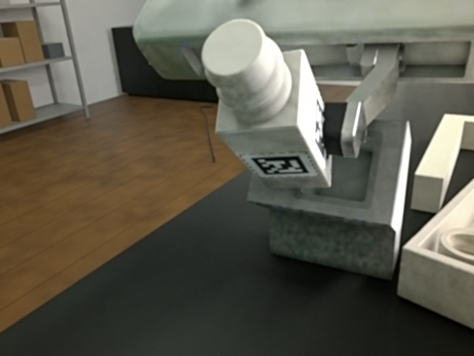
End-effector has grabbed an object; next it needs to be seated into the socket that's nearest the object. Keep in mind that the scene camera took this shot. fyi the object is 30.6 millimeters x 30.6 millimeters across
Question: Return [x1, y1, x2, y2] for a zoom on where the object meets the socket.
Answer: [180, 20, 420, 260]
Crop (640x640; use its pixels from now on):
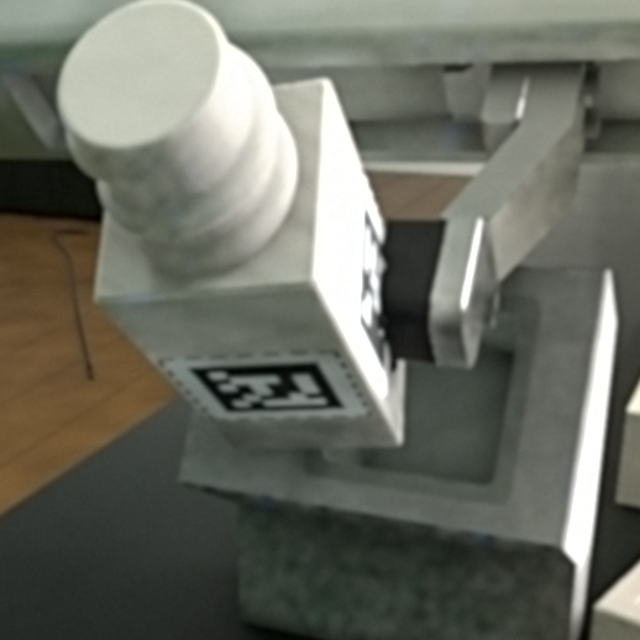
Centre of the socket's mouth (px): [418, 388]
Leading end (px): [319, 369]
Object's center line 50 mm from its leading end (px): [238, 235]
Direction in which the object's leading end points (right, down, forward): [0.36, 0.33, 0.87]
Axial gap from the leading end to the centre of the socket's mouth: 0.0209 m
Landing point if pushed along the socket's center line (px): [348, 393]

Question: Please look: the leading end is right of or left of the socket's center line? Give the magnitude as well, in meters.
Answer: Left, 0.0136 m

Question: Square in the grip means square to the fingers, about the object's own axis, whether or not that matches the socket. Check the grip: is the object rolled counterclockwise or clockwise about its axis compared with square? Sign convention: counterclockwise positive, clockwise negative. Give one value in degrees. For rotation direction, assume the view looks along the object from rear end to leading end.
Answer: 8

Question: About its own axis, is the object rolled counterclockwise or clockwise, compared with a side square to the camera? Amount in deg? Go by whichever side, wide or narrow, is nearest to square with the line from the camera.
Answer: Clockwise, 31 deg

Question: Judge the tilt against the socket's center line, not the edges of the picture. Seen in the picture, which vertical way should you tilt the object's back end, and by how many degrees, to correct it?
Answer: Down, 9°

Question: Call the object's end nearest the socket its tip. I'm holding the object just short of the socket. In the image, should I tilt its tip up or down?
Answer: Up

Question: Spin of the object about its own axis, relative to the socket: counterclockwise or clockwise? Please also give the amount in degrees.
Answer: Counterclockwise, 10 deg

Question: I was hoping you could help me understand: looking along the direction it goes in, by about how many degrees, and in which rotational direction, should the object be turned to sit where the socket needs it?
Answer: 10° clockwise

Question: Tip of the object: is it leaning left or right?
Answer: Left.

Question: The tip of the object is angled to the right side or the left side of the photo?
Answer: It is angled to the left side.
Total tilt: 9 deg
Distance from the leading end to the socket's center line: 0.0136 m
